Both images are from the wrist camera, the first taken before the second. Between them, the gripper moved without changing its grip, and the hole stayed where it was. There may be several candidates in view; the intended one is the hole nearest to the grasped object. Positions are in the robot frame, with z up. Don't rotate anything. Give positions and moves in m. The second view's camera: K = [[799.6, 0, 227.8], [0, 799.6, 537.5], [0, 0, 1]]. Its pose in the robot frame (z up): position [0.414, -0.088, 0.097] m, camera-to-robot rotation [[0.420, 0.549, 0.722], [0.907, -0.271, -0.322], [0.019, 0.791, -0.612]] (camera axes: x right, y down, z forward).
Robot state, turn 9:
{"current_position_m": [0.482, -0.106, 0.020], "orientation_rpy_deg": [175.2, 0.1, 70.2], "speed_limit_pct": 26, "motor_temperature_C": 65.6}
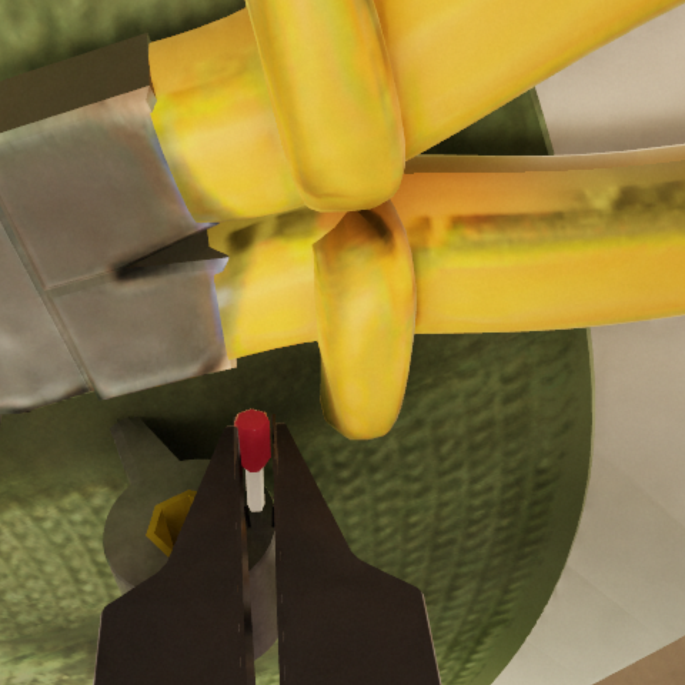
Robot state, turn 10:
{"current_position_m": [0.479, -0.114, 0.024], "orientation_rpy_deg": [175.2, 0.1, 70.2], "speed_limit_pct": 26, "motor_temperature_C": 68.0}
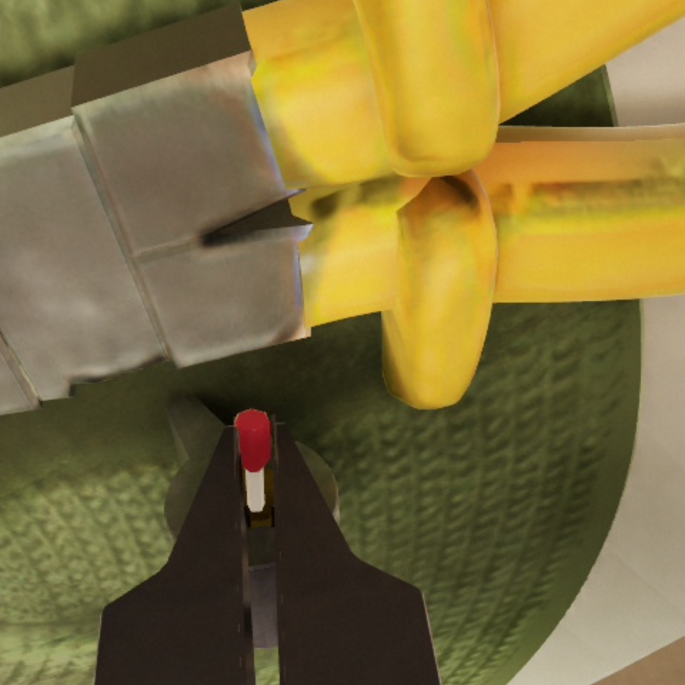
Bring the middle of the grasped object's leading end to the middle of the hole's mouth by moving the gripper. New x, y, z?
[0.480, -0.115, 0.021]
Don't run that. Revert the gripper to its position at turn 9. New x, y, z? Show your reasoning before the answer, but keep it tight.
Now at [0.479, -0.114, 0.024]
Move by [0.003, 0.008, -0.004]
x: 0.479 + 0.003 = 0.482
y: -0.114 + 0.008 = -0.106
z: 0.024 - 0.004 = 0.020
Answer: [0.482, -0.106, 0.020]
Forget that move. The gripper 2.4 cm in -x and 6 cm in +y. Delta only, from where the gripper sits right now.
[-0.024, 0.060, 0.000]
